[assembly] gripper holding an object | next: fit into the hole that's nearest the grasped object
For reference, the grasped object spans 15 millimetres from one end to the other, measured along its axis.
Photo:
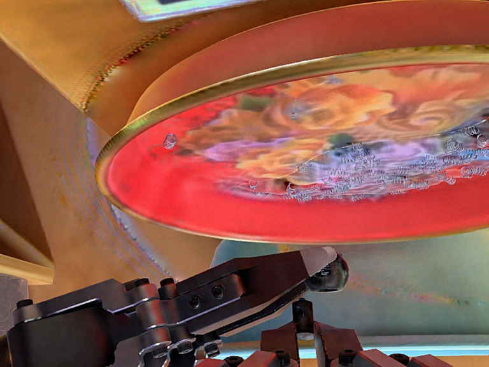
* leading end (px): [301, 298]
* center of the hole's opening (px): [326, 290]
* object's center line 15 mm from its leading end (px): [304, 335]
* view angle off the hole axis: 83°
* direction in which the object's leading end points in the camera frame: [0.00, -0.84, 0.55]
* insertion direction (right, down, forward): [-0.02, -0.95, 0.30]
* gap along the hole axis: 2 mm
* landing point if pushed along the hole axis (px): [301, 293]
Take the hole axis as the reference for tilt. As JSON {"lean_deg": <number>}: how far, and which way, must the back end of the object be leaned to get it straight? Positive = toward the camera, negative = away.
{"lean_deg": -16}
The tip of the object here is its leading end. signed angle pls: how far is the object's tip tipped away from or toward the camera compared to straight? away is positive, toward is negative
+16°
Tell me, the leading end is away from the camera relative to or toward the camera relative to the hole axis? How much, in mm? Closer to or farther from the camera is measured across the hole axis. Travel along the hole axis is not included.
Unclear from this view: somewhere between 4 mm away and 18 mm away. I'd look again from closer, or from another side.
